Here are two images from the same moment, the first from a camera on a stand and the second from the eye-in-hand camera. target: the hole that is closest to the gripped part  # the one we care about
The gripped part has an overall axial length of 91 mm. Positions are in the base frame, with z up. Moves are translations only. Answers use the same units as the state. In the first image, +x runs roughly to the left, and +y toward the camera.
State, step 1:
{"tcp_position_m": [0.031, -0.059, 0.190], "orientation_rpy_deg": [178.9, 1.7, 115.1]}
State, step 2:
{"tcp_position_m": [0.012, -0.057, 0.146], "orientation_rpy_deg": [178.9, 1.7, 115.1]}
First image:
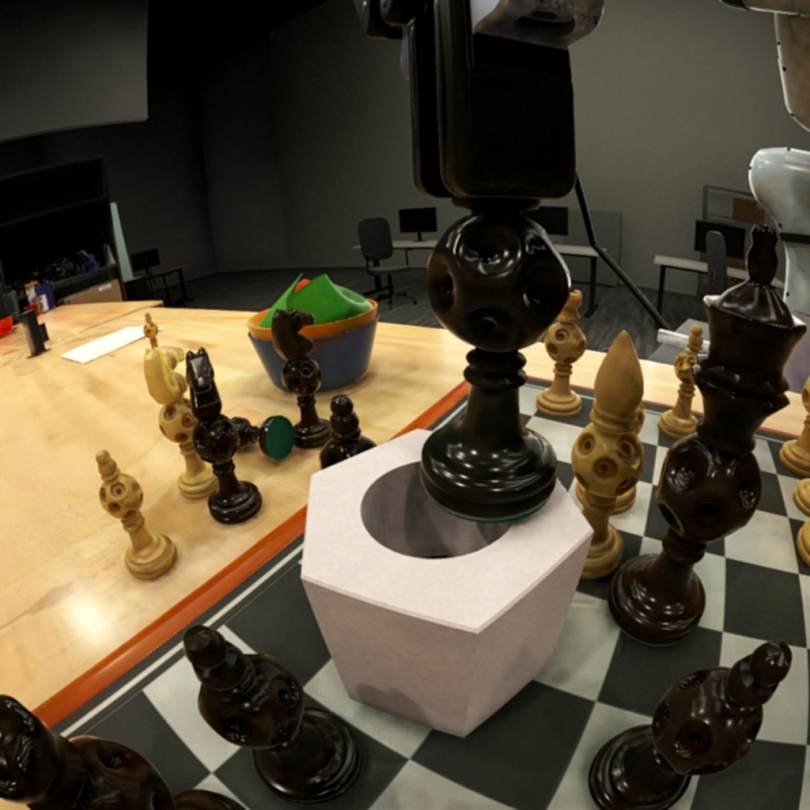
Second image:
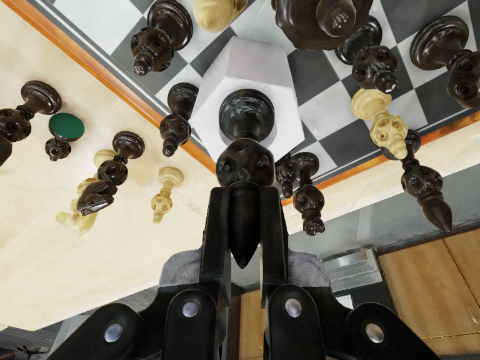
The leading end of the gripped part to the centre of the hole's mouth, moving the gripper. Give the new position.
[0.023, -0.051, 0.144]
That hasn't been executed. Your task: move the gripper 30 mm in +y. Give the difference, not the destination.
[0.000, 0.030, 0.000]
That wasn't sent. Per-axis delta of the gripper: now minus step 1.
[-0.019, 0.002, -0.044]
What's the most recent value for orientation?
[178.9, 1.7, 115.1]
